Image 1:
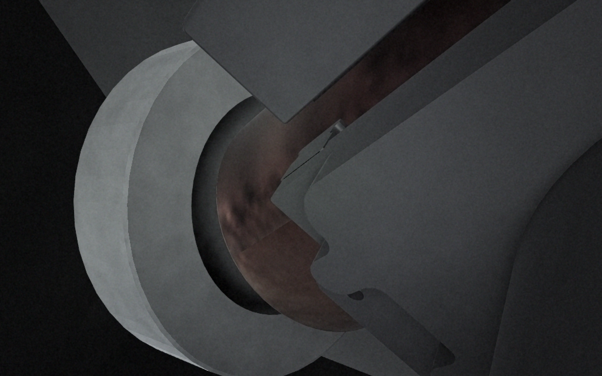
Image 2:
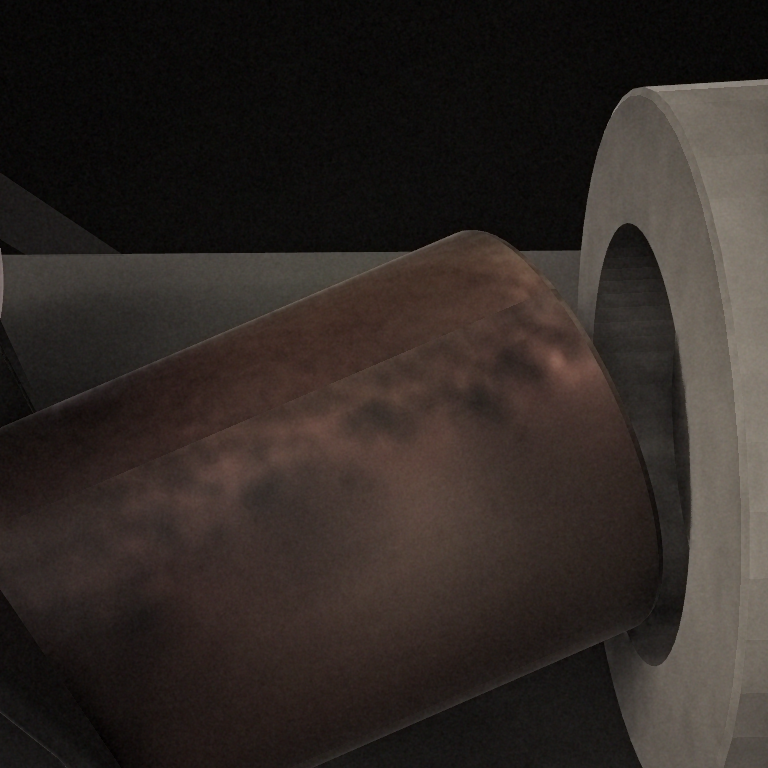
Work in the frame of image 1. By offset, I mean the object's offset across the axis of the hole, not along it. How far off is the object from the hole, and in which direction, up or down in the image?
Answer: 3 mm down
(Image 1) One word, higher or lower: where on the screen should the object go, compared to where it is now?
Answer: higher
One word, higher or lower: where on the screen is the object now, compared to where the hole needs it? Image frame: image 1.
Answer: lower
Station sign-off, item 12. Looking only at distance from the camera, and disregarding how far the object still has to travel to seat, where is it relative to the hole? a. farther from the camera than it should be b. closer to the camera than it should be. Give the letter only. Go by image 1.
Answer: a
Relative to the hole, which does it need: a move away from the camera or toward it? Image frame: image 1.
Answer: toward
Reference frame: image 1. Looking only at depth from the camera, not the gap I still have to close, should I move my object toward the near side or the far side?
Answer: Toward the near side.
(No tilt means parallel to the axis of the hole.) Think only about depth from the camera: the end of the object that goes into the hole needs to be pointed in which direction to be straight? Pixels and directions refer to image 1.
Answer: Toward the camera
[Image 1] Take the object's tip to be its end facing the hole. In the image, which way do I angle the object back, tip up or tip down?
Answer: Tip up
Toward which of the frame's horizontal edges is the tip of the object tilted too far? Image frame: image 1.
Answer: Toward the bottom edge
